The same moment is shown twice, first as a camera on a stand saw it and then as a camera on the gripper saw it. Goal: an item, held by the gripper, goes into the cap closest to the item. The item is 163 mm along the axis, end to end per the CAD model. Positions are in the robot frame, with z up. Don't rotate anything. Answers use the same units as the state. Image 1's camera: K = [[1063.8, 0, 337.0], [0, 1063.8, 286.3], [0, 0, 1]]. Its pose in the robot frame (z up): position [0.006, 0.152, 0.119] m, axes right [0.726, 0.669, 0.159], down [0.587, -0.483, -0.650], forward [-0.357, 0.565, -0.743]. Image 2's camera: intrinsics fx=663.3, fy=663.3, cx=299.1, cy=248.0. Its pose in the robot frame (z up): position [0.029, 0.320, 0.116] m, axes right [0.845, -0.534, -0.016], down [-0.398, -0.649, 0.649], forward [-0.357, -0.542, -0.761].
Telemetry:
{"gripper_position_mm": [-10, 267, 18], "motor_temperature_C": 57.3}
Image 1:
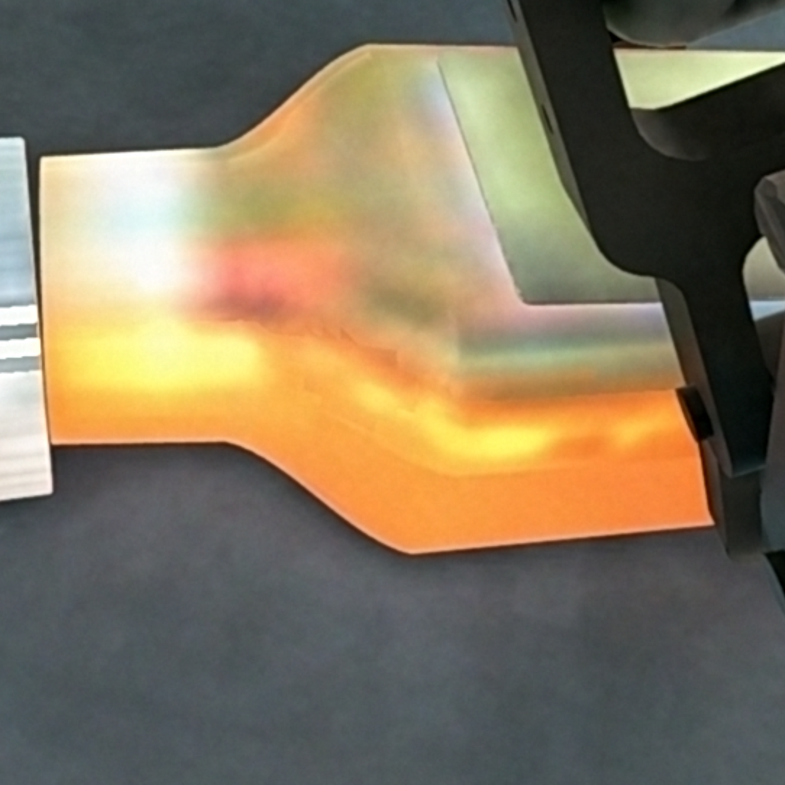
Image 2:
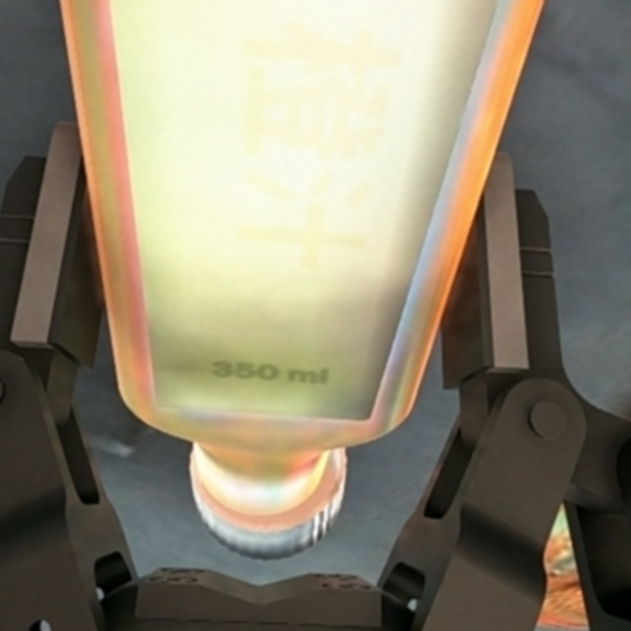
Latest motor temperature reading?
57.3 C
